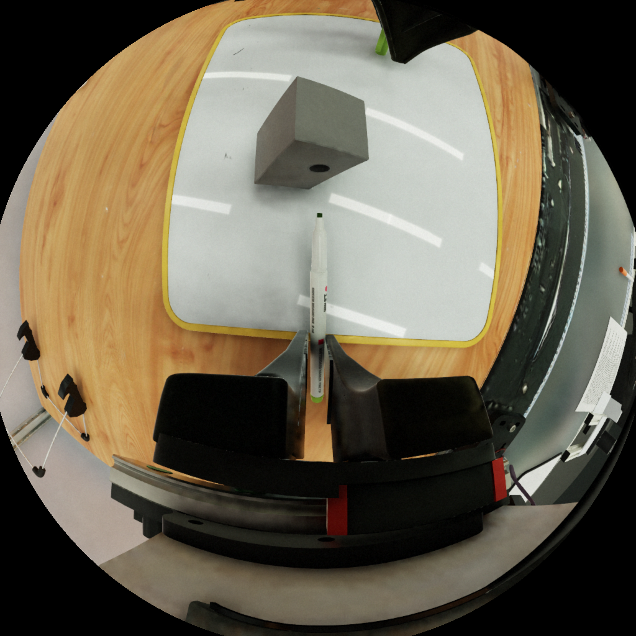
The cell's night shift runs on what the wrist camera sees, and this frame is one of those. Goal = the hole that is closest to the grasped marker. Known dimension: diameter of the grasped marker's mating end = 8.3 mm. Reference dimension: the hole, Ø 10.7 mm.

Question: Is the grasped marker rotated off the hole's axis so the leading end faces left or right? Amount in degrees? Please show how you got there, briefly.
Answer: Leading end at [319, 213]
50 mm back along its center line: [318, 299]
If it were straight, that would be at [320, 303]
The difference has a component of 1.7 px left
At about 1.75 px/mm, that's 1.7 / 1.75 = 1.0 mm
Its back end leans asin(1.0 / 50) = 1° that way, so its leading end points right
Final answer: 1 deg right
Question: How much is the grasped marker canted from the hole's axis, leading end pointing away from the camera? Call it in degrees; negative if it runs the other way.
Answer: -11
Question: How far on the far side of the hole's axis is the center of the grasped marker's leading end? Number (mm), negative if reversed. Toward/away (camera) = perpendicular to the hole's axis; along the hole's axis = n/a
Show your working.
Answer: Leading end at [319, 213], hole at [319, 168]
Gap along the axis ≈ 24.0 mm
Pushed straight in, it lands at [319, 172]
Its miss has a component of 4.2 px farther from the camera
Scale that way ≈ 0.67 px/mm
Offset = 4.2 / 0.67 = 6.3 mm
Final answer: 6.3
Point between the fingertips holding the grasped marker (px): [317, 332]
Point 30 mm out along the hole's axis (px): [319, 221]
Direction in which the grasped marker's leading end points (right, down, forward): [0.01, -0.91, -0.43]
